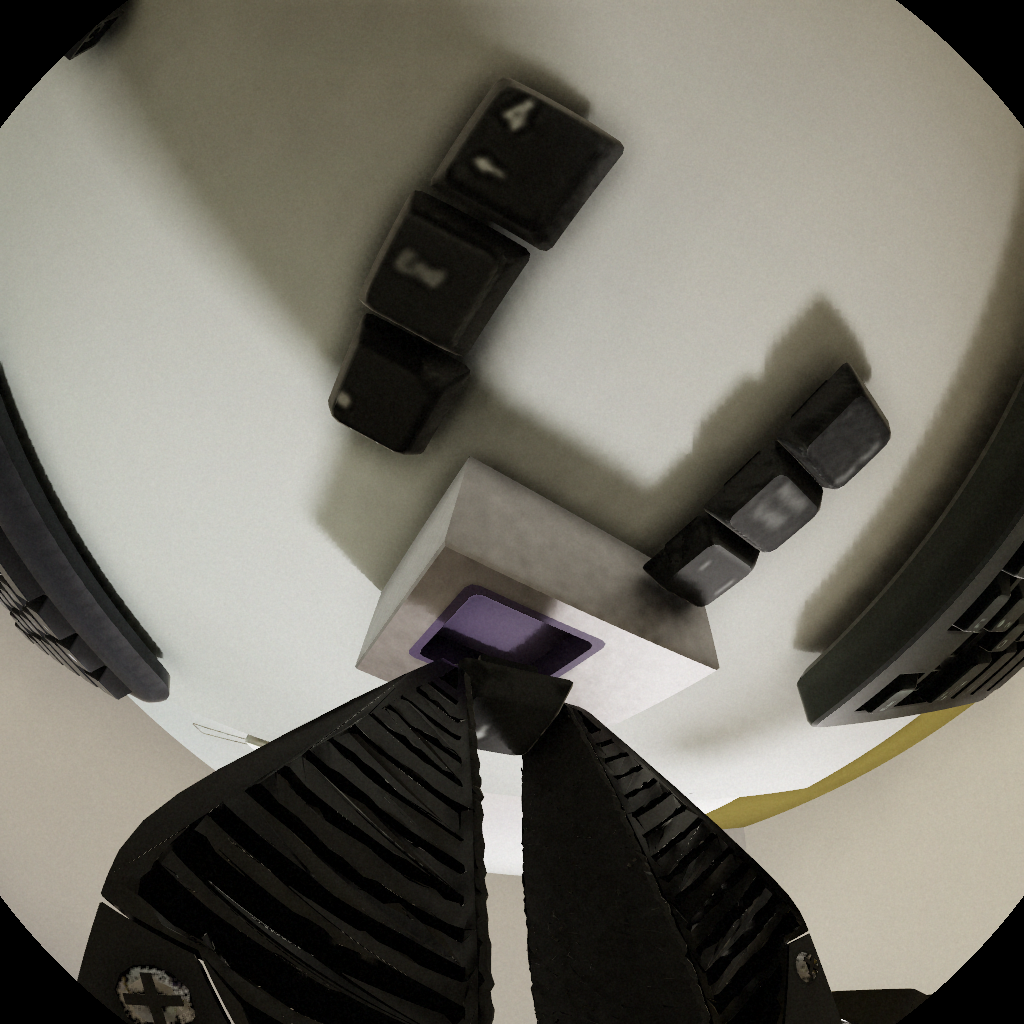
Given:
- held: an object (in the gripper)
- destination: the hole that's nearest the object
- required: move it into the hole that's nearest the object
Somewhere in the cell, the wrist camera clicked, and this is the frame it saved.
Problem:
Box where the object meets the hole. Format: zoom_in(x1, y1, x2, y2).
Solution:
zoom_in(340, 520, 690, 870)
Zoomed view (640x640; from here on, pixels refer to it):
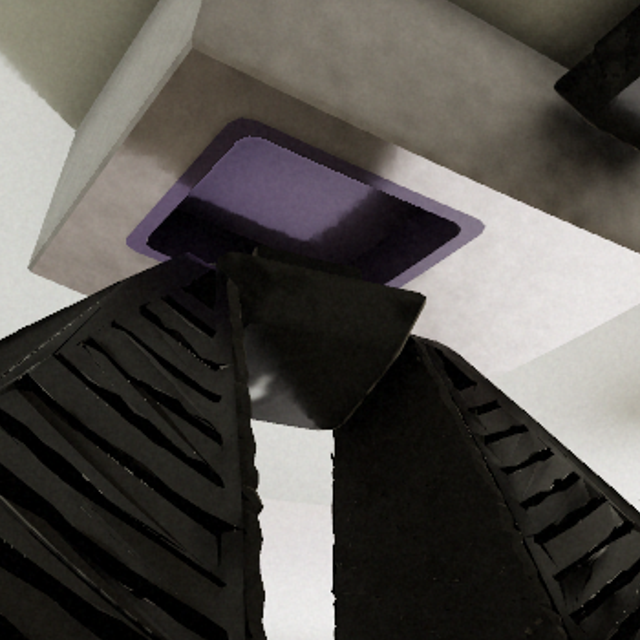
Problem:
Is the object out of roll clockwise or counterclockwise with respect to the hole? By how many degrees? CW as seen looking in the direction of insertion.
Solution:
Counterclockwise, 11°
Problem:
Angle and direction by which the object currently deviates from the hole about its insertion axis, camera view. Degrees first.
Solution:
11° counterclockwise
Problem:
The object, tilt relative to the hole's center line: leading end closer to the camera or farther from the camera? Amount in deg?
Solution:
Farther, 12°
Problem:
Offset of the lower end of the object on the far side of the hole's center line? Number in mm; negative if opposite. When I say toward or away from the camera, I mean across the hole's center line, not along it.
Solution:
-1.7
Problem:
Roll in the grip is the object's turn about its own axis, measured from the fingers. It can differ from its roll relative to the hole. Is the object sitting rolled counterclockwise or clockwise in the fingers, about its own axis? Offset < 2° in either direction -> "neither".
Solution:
Counterclockwise
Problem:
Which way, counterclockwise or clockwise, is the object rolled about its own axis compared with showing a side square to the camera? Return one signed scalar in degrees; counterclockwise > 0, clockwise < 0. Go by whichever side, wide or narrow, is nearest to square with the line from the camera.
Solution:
-21
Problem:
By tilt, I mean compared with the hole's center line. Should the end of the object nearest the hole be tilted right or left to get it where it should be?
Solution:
right
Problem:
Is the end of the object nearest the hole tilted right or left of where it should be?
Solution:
left
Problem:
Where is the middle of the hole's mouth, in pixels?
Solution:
[296, 240]
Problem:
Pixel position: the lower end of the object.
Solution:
[291, 291]
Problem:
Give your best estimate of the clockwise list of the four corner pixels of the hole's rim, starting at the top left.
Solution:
[246, 130], [468, 227], [332, 317], [140, 244]
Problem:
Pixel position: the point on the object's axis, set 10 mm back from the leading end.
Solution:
[293, 380]
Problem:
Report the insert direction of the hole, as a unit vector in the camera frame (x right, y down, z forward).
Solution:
[0.09, -0.63, 0.77]
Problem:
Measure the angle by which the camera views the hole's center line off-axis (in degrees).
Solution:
58°
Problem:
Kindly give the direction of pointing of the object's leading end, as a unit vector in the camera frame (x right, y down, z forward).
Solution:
[-0.04, -0.46, 0.89]
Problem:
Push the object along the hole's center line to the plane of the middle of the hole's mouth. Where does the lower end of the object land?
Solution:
[298, 231]
